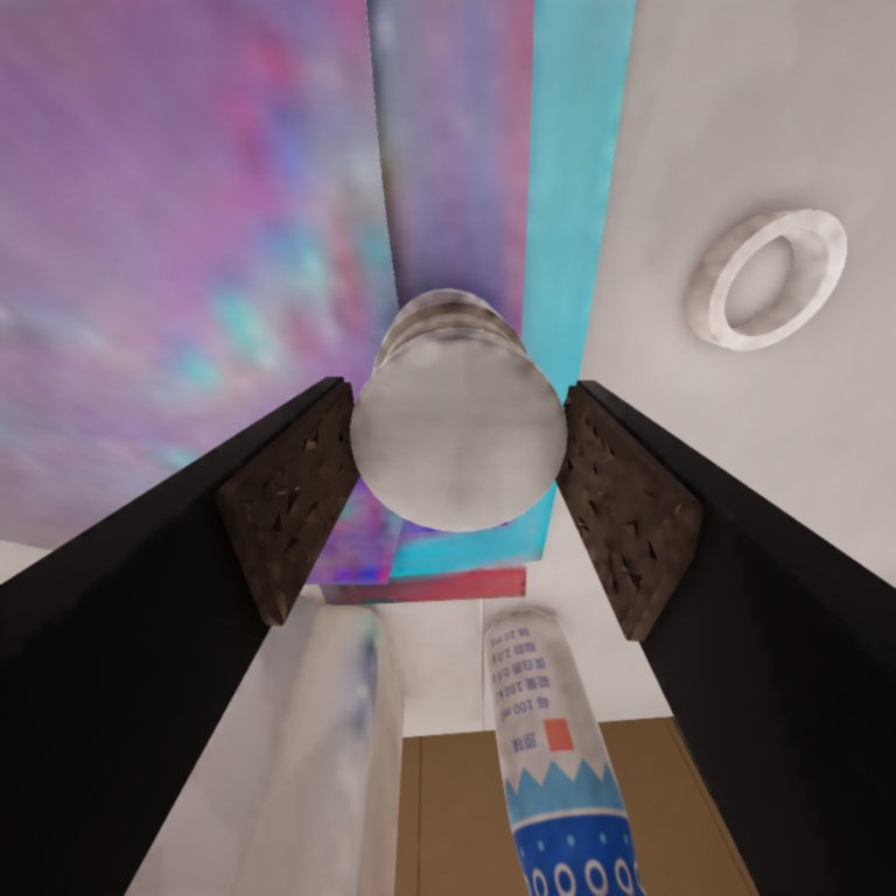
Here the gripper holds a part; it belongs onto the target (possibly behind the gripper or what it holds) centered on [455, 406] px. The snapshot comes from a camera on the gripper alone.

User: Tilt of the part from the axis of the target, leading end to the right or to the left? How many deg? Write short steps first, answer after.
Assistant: Leading end at (458, 423)
10 mm back along its center line: (457, 440)
If it were straight, that would be at (461, 443)
The difference has a component of 3.2 px to the left
At about 4.12 px/mm, that's 3.2 / 4.12 = 0.8 mm
Its tail end leans asin(0.8 / 10) = 5° that way, so its leading end points to the right
=> Right, 5 degrees

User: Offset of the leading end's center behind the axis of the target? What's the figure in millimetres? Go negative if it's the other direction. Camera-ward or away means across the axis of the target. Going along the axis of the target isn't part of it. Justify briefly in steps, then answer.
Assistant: Leading end at (458, 423), target at (455, 406)
Gap along the axis ≈ 6.7 mm
Pushed straight on, it lands at (456, 413)
Its miss has a component of 6.9 px away from the viewer
Scale that way ≈ 3.19 px/mm
Offset = 6.9 / 3.19 = 2.2 mm
=> 2.2

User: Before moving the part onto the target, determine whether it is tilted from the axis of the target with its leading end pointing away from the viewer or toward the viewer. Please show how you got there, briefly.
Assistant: If it were straight, the part would be seen about 28° from end-on
It's seen about 24° from end-on
Its tail end leans 28 - 24 = 4° toward the viewer, so its leading end points away from the viewer
=> Away
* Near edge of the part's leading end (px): (443, 327)
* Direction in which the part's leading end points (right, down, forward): [0.04, -0.47, 0.88]
